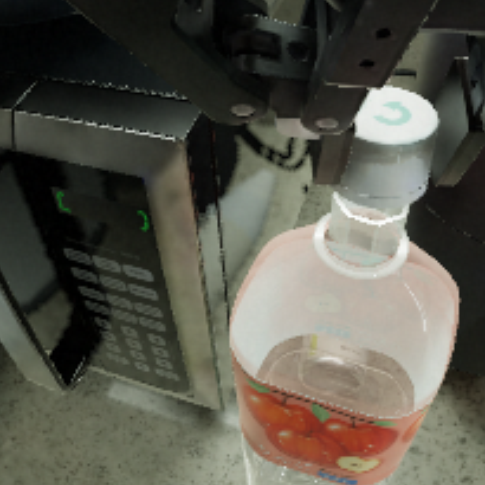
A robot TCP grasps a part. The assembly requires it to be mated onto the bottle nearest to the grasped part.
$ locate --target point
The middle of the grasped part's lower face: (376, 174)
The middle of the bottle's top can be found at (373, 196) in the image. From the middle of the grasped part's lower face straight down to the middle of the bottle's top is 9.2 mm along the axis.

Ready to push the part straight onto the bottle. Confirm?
Yes. It's lined up and straight, so guide it straight on.
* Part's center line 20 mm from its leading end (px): (384, 120)
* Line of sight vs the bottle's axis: 47°
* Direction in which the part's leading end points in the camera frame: [0.00, 0.72, 0.69]
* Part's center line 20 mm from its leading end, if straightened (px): (385, 121)
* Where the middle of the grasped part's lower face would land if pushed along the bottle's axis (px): (372, 196)
